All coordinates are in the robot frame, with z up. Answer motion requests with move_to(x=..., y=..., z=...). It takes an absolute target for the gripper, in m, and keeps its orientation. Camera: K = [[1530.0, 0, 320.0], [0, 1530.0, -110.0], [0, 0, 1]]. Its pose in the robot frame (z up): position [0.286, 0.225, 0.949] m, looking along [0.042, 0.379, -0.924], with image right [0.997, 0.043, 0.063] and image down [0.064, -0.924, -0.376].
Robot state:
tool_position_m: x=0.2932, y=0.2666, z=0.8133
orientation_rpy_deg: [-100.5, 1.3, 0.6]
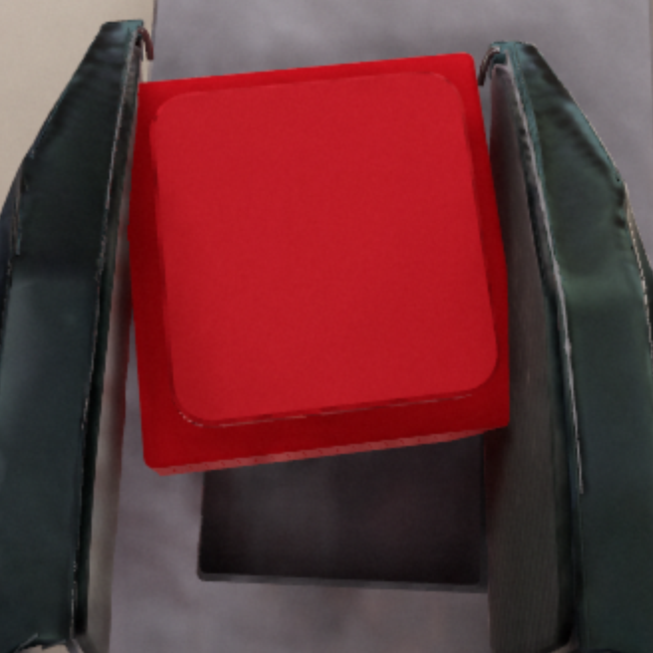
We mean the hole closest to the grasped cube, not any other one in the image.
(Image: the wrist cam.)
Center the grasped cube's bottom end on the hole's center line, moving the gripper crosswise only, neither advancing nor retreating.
move_to(x=0.3015, y=0.2554, z=0.8133)
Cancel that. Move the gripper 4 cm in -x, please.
move_to(x=0.2532, y=0.2666, z=0.8133)
